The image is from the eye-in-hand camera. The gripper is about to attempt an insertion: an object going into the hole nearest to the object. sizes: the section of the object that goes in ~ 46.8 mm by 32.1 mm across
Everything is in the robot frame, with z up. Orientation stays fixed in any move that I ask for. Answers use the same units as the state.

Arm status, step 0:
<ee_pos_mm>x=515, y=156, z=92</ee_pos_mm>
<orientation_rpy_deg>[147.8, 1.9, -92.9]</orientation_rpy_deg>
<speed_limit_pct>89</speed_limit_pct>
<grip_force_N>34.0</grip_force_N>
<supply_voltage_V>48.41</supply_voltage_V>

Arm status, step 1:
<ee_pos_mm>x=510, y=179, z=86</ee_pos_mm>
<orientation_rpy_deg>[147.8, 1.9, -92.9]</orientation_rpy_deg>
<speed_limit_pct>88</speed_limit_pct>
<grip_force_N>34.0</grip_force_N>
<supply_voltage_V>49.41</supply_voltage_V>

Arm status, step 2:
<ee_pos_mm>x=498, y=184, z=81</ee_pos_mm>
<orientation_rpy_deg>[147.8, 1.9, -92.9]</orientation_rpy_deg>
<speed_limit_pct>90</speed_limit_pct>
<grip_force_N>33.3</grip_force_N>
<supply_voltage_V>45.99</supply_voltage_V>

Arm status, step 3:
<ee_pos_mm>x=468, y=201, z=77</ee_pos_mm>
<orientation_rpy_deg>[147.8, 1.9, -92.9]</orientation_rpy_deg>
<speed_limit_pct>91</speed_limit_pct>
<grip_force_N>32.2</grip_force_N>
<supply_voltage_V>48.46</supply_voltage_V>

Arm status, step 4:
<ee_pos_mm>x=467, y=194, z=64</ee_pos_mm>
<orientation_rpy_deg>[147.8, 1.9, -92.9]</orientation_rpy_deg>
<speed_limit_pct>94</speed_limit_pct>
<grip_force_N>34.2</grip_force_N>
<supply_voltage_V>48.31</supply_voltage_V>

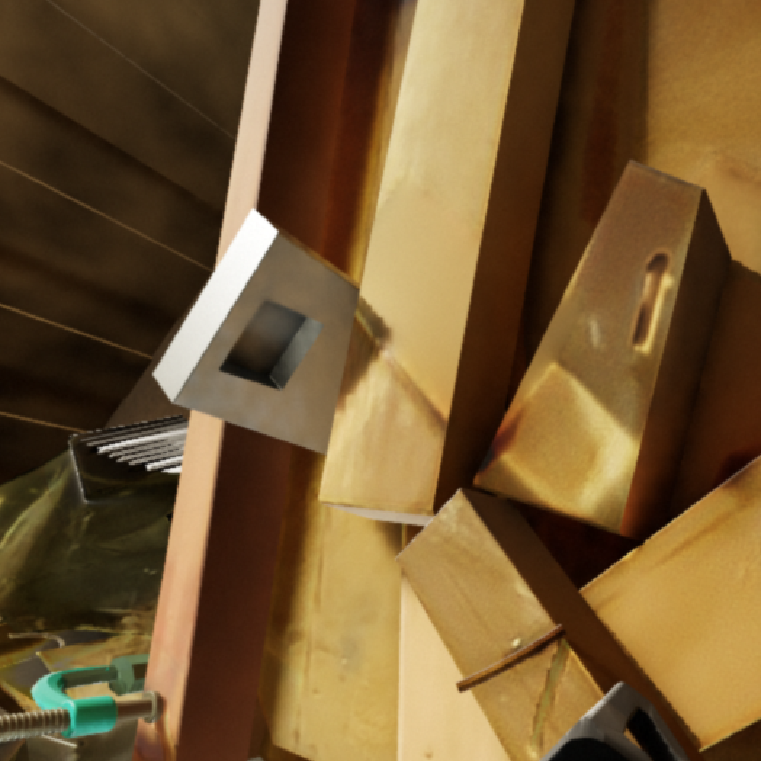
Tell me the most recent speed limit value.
94%
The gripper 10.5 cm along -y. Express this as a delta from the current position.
x=0, y=-105, z=0
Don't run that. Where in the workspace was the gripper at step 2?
x=498, y=184, z=81
